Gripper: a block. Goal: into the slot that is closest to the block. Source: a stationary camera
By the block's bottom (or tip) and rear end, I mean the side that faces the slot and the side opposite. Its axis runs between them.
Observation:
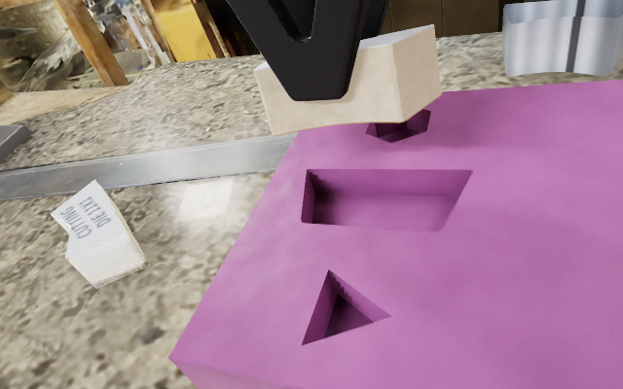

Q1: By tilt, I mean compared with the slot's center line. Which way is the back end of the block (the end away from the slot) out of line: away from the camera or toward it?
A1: Away from the camera
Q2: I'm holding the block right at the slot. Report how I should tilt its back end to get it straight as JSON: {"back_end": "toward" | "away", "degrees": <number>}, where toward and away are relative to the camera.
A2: {"back_end": "toward", "degrees": 16}
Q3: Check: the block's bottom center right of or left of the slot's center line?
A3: left
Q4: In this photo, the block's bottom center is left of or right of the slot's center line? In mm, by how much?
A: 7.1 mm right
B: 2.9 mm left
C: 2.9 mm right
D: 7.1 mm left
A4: B
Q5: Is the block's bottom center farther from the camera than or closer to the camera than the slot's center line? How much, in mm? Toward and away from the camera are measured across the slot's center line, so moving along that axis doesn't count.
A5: 9.2 mm farther
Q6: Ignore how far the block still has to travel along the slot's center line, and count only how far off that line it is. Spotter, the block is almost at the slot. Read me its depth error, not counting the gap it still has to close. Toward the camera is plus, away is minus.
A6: -9.2 mm
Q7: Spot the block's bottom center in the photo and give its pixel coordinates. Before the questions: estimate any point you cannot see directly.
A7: [345, 117]
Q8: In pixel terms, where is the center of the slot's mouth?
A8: [375, 196]
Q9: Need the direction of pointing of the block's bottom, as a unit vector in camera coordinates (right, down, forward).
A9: [0.23, 0.88, 0.40]
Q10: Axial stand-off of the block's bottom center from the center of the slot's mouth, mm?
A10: 22.3 mm
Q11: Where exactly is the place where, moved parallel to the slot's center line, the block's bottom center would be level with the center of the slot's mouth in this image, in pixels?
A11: [360, 178]
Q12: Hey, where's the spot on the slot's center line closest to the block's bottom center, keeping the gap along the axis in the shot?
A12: [360, 132]
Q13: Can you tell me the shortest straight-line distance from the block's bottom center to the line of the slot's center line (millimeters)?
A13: 9.7
